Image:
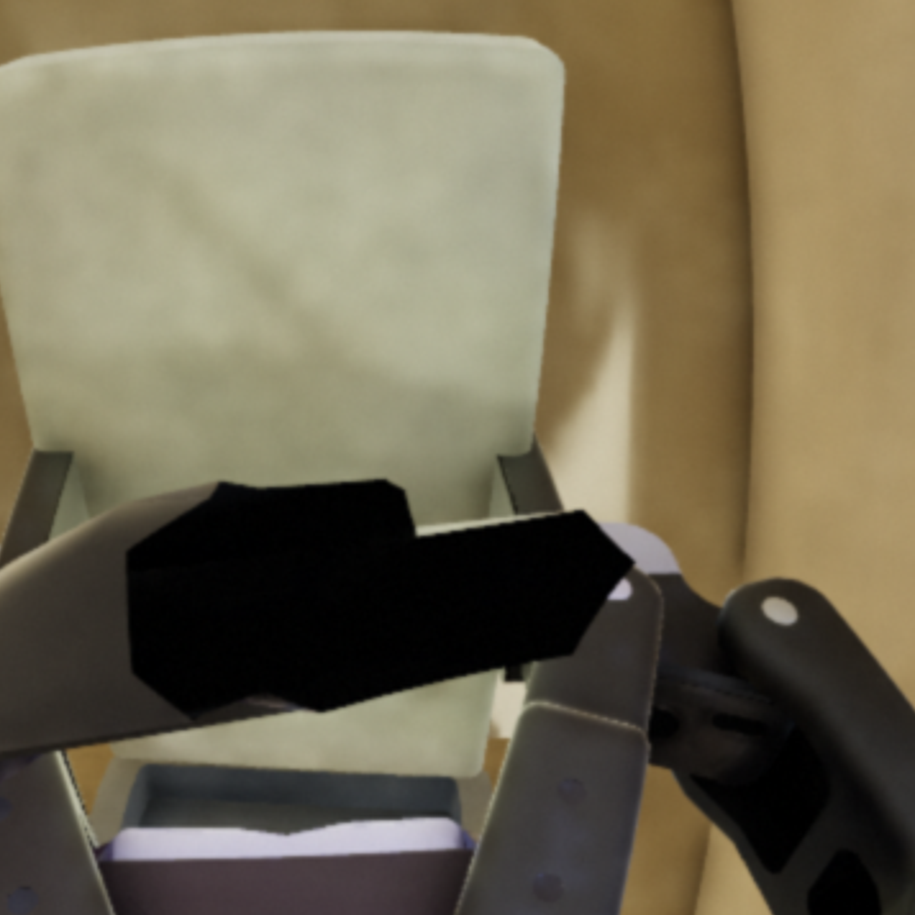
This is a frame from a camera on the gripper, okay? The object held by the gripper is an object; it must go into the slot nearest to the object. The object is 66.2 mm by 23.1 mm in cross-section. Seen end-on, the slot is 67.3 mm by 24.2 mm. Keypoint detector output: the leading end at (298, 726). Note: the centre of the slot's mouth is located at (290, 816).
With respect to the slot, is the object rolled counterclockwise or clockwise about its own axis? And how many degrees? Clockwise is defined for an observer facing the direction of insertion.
1° clockwise

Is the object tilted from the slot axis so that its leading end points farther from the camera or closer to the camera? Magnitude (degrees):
2° farther

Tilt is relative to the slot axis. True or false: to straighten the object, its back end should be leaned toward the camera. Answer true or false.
false

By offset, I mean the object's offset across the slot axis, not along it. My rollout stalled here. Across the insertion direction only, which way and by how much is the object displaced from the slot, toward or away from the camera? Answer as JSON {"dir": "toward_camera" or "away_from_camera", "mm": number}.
{"dir": "away_from_camera", "mm": 3}

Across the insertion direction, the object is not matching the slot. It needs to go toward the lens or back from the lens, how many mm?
Toward the lens, 3 mm.

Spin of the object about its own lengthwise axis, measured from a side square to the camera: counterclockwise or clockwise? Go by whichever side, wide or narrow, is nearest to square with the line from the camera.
clockwise

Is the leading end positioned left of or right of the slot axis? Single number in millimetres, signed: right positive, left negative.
2

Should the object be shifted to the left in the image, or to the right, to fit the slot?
It should be shifted to the left.
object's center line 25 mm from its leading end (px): (293, 623)
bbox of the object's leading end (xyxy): [111, 674, 480, 782]
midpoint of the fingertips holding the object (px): (283, 444)
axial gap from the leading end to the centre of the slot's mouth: 22 mm
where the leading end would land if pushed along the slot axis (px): (302, 802)
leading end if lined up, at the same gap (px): (286, 740)
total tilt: 2°
